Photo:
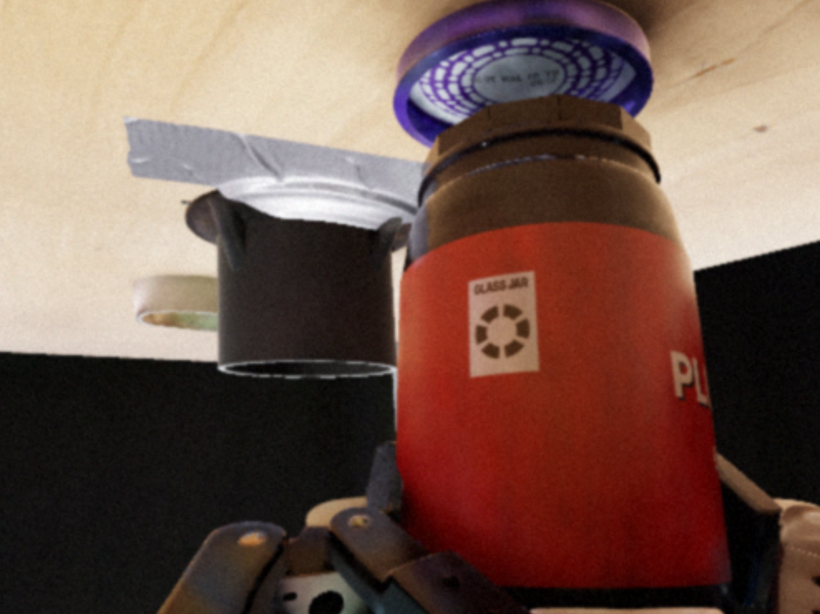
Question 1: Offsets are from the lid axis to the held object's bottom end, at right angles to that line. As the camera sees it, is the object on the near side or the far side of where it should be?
the far side
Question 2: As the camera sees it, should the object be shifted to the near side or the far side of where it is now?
the near side
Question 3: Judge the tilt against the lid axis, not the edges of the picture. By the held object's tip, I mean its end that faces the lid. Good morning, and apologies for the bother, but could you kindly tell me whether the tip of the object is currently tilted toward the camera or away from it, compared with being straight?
Away
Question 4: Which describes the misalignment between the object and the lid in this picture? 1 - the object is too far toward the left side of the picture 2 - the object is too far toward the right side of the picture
2
